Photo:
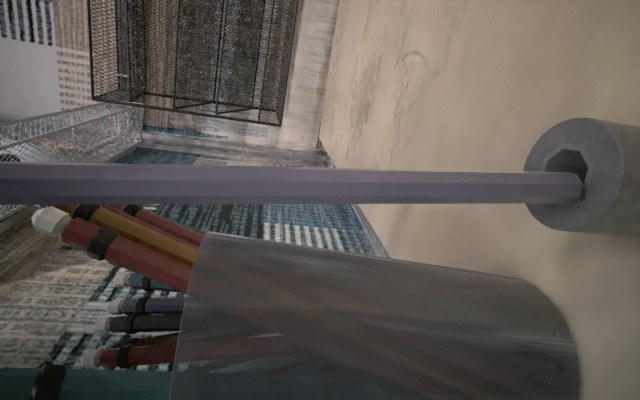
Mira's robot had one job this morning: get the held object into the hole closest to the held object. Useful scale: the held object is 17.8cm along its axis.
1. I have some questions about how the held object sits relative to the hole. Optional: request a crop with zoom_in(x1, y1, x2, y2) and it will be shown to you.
zoom_in(400, 30, 640, 270)
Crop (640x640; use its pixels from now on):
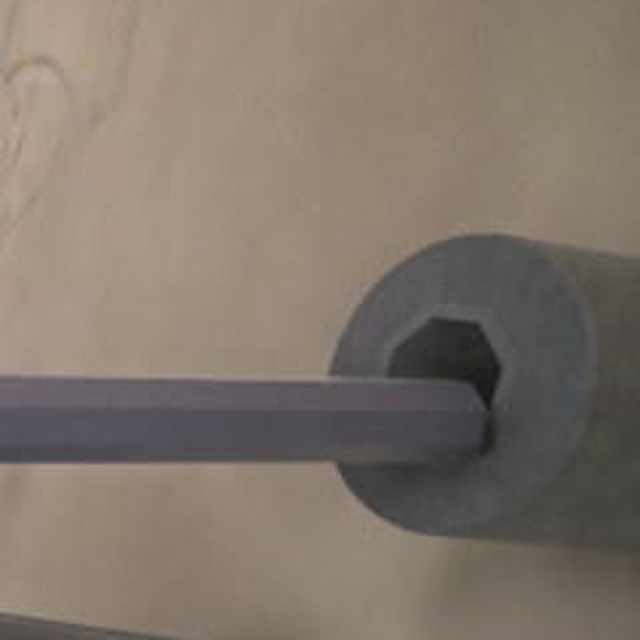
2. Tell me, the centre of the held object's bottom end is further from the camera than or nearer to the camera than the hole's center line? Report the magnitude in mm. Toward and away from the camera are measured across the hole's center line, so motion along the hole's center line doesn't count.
Nearer, 4 mm
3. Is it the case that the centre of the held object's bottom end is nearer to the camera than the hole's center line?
Yes
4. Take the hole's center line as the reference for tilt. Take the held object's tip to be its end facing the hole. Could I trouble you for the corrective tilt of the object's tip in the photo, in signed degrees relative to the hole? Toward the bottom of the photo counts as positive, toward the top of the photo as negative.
+5°
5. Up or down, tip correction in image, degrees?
Down 5°
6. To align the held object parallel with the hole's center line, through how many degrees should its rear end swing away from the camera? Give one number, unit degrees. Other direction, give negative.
2
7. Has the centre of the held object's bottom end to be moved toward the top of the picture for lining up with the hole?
Yes
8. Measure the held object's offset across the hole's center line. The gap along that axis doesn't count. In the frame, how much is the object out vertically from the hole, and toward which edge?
3 mm, toward the bottom edge
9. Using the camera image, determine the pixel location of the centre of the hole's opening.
[436, 384]
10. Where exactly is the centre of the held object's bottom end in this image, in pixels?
[456, 420]
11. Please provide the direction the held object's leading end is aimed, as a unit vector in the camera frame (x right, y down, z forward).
[0.98, 0.00, 0.20]
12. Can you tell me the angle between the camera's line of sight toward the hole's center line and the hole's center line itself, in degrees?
46 deg
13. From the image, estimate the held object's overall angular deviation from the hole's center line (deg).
6 deg
